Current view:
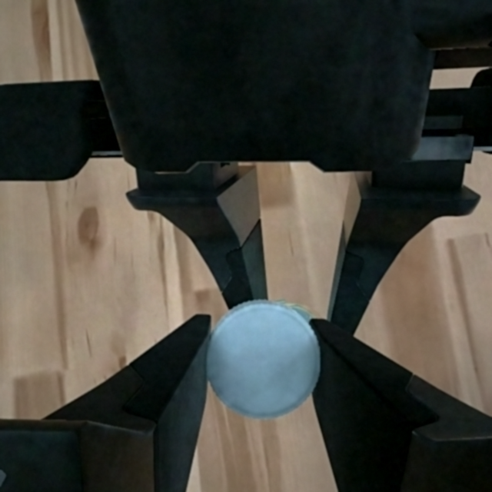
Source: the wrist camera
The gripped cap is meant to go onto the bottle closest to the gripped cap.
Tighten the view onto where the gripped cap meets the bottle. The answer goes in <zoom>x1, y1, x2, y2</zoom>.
<zoom>130, 230, 360, 460</zoom>
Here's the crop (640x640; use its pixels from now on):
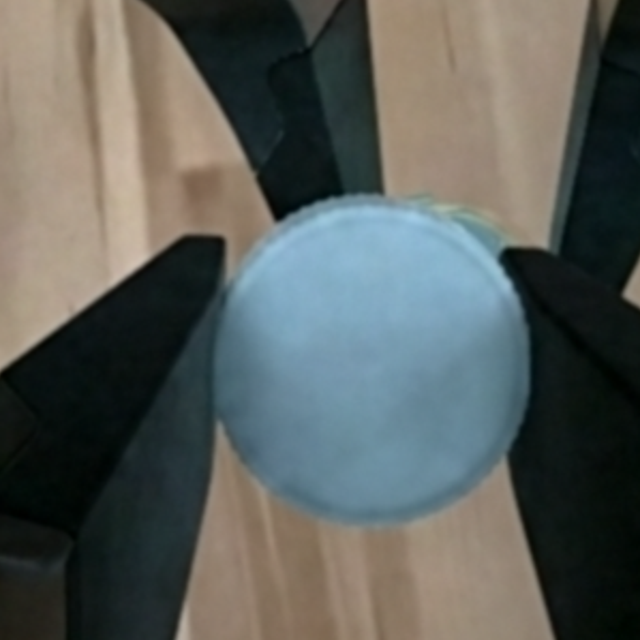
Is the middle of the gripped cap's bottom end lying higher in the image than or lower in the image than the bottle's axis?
lower
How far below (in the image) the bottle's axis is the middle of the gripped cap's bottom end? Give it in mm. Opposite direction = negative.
+1.0
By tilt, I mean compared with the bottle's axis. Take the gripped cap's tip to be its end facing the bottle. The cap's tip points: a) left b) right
a
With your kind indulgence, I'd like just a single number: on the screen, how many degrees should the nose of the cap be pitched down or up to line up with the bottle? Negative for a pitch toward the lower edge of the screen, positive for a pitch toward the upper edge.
-8°
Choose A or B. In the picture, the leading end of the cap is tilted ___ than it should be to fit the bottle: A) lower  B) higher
B
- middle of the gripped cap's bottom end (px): [366, 346]
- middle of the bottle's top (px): [431, 321]
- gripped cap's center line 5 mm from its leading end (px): [371, 361]
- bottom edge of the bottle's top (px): [433, 444]
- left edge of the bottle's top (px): [315, 319]
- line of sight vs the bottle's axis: 7°
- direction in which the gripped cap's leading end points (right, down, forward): [-0.03, 0.01, 1.00]
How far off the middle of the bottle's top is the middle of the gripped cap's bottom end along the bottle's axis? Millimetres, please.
Can't tell exactly when looking along the axis: about 6 to 19 mm. A side view would help.
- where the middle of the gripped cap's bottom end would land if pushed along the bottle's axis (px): [387, 331]
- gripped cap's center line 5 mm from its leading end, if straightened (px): [358, 353]
